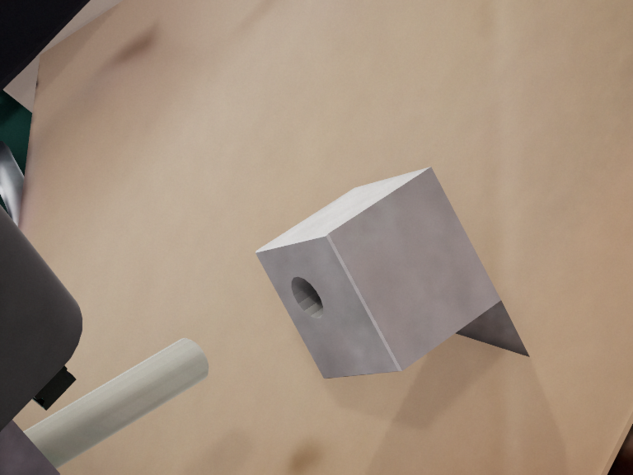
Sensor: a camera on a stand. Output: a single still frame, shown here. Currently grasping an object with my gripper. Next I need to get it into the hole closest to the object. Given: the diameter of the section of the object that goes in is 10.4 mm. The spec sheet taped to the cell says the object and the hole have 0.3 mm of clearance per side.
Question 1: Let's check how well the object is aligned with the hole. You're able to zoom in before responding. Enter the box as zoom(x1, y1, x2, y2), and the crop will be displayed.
zoom(60, 135, 400, 475)
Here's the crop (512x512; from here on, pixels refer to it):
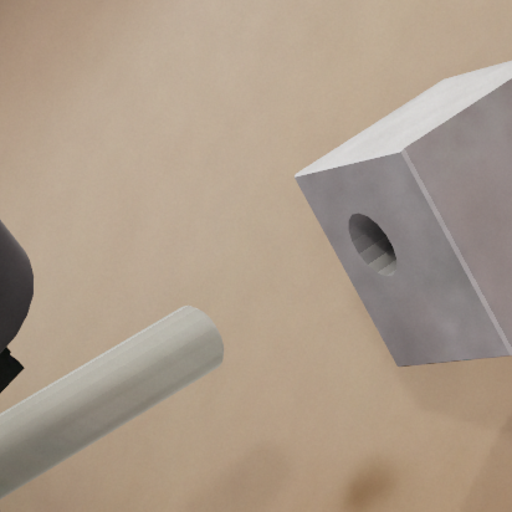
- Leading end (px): (206, 333)
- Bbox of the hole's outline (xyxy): [348, 213, 396, 276]
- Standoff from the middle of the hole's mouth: 30.7 mm
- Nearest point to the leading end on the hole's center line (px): (221, 345)
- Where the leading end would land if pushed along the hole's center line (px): (357, 233)
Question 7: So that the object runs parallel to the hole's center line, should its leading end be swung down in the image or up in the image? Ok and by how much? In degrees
2° up
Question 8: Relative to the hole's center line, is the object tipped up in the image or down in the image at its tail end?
Up
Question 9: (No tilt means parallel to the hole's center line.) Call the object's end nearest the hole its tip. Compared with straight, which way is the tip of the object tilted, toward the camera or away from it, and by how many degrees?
Away from the camera, 2°
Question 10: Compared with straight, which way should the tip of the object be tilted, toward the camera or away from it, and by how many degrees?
Toward the camera, 2°
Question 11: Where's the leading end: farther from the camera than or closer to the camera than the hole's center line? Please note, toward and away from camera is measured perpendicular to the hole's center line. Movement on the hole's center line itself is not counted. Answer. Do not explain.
Farther
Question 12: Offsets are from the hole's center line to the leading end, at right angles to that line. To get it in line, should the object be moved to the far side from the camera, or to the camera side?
To the camera side, 2.2 mm.
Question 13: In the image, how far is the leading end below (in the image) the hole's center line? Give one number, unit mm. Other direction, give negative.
-2.8
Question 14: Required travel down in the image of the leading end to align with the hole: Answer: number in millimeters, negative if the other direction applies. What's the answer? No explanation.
2.8
